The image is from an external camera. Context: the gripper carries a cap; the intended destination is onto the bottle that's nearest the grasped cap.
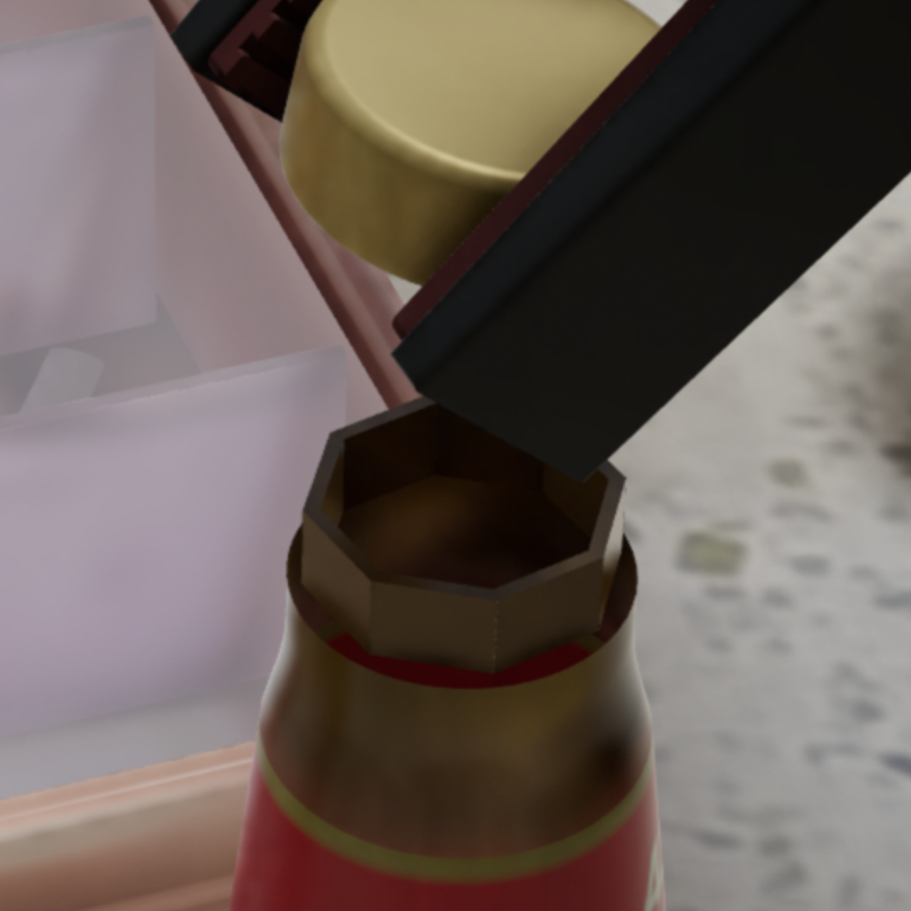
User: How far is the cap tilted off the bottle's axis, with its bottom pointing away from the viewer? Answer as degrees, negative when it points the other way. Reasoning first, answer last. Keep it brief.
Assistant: If it were straight, the cap would be seen about 53° from end-on
It's seen about 55° from end-on
Its top leans 55 - 53 = 2° away from the viewer, so its bottom points toward the viewer
=> -2
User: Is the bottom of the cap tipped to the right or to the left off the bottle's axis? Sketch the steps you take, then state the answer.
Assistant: Bottom at (478, 181)
10 mm back along its center line: (503, 82)
If it were straight, that would be at (482, 81)
The difference has a component of 20.7 px to the right
At about 12.39 px/mm, that's 20.7 / 12.39 = 1.7 mm
Its top leans asin(1.7 / 10) = 10° that way, so its bottom points to the left
=> Left
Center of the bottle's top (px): (464, 493)
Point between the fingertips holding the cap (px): (395, 231)
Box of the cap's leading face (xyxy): [277, 60, 678, 308]
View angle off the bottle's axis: 50°
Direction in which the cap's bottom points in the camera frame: [-0.16, 0.76, 0.64]
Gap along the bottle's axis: 33.7 mm
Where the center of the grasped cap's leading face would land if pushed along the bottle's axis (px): (465, 495)
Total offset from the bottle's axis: 0.3 mm
